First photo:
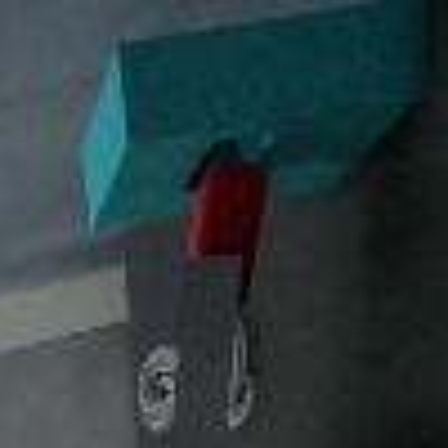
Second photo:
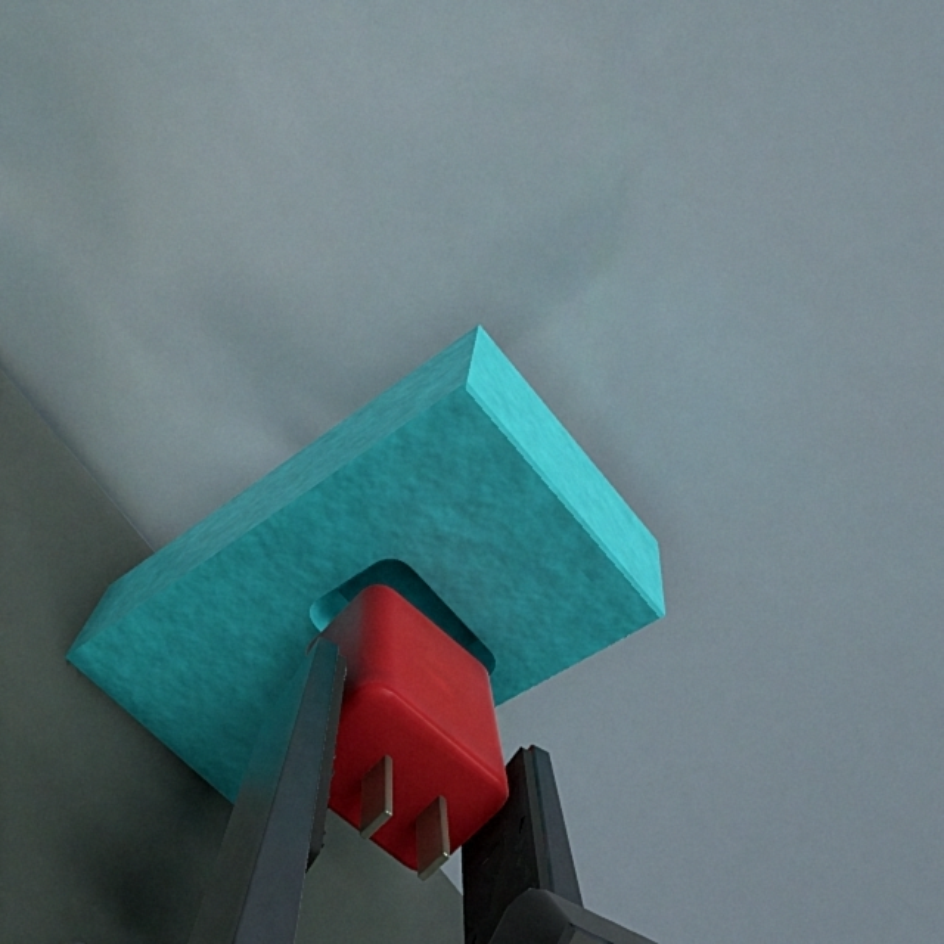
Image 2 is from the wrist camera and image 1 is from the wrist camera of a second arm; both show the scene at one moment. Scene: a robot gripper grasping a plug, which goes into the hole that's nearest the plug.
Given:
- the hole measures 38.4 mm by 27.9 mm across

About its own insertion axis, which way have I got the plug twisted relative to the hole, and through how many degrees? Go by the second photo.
Counterclockwise, through 8 degrees.
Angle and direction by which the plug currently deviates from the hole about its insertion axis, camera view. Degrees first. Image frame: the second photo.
8° counterclockwise
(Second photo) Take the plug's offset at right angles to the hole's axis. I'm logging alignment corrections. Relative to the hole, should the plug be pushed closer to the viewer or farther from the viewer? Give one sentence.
It should be pushed closer to the viewer.
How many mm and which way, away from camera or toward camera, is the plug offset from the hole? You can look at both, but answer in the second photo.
1.8 mm away from the camera.
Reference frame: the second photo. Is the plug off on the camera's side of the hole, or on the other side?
the other side
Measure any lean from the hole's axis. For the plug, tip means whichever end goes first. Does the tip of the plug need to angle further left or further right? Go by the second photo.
Further right
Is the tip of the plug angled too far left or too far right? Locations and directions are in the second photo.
Too far left
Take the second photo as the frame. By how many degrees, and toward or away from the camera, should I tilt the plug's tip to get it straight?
14 degrees, toward the camera.
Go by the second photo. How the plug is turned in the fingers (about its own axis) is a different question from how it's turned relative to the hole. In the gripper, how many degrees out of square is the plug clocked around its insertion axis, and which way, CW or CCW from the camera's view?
12° CW
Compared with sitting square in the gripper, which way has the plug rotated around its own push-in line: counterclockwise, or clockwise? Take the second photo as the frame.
It has rotated clockwise, by 12 degrees.
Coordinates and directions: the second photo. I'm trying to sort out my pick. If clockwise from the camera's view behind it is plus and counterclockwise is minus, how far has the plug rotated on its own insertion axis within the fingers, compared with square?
12°
